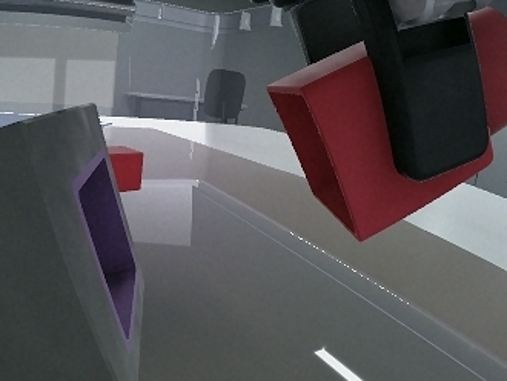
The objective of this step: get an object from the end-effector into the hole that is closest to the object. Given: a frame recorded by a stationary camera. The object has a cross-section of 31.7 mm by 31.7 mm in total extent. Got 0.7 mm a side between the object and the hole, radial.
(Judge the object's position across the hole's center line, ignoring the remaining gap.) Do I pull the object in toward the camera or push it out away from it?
Push it out away from the camera, 6.6 mm.

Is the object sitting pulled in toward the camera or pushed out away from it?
Pulled in toward the camera, 6.6 mm.

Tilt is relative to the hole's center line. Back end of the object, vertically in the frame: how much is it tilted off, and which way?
13°, up

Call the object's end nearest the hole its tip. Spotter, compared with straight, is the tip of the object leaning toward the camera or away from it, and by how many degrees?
Away from the camera, 10°

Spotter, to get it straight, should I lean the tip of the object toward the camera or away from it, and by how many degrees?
Toward the camera, 10°

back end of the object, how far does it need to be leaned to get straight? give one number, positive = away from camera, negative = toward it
+10°

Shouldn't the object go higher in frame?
No

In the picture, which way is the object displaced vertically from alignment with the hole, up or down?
Up

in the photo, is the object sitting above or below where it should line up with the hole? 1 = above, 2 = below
1
